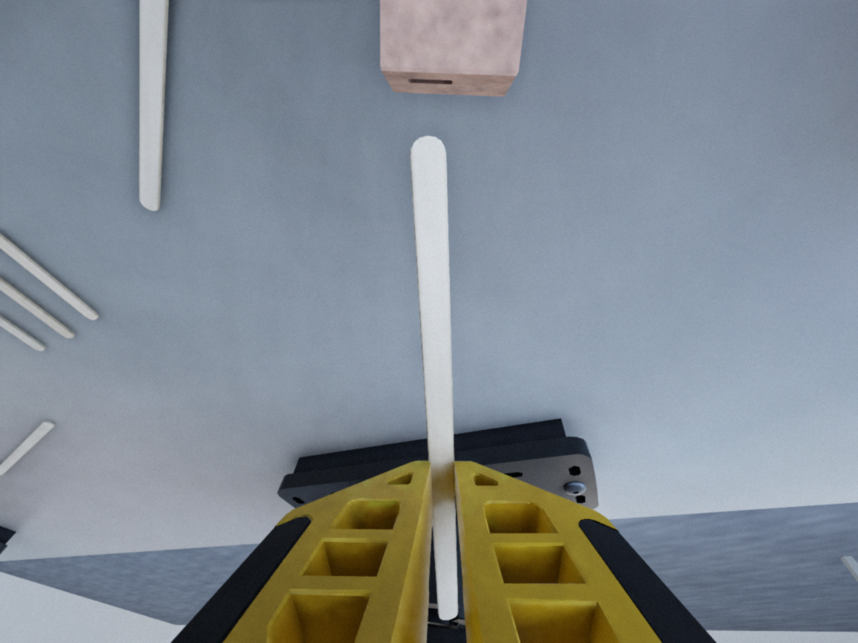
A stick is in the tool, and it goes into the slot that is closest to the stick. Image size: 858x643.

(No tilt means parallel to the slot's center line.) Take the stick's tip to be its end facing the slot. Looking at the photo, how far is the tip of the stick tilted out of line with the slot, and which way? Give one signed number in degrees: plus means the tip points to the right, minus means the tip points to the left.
-5°

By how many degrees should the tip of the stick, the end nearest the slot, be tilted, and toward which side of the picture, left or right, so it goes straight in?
5° to the right
